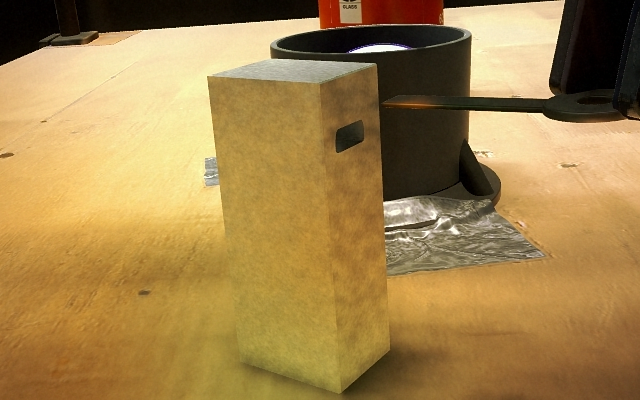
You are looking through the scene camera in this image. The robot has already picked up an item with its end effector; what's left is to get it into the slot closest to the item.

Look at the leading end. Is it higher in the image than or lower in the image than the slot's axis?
higher
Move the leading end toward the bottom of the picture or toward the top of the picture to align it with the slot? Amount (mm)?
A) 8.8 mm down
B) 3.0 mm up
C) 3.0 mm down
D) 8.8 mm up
A
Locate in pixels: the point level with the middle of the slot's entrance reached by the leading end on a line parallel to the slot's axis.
(343, 97)
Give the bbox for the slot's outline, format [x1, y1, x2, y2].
[335, 120, 364, 152]
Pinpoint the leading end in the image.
(388, 100)
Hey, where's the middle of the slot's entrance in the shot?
(349, 136)
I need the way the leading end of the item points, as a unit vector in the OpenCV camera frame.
[-0.82, -0.08, 0.56]
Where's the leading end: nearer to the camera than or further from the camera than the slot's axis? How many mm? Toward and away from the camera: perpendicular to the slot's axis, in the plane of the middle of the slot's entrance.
nearer, 4.4 mm
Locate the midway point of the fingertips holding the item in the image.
(632, 110)
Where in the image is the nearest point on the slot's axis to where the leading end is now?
(394, 140)
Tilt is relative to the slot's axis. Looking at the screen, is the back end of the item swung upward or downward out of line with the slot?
upward
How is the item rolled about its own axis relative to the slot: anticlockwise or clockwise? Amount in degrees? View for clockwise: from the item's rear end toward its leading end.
anticlockwise, 1.6°
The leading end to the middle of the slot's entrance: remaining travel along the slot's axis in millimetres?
12.2 mm
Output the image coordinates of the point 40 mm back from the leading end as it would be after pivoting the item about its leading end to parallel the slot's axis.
(566, 114)
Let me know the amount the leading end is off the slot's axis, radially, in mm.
9.9 mm
